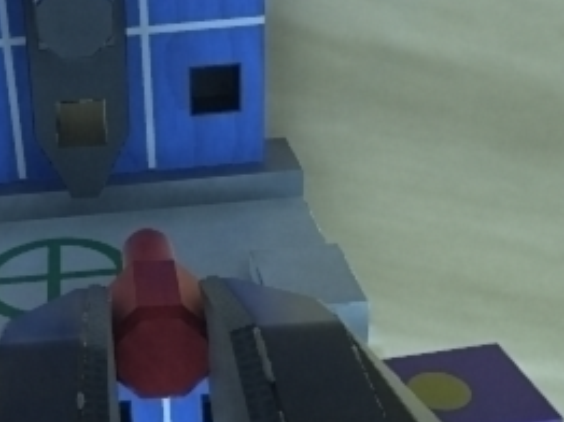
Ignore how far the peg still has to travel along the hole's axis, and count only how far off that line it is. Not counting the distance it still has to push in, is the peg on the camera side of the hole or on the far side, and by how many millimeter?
On the far side, 4 mm.
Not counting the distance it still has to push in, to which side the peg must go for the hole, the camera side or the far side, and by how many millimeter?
To the camera side, 4 mm.
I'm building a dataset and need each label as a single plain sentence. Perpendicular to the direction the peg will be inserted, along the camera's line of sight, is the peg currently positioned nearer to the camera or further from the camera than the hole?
It is positioned further from the camera.
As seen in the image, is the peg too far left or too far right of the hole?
Too far right
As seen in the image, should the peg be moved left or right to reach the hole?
Left
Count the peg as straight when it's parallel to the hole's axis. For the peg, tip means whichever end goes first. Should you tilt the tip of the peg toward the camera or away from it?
toward
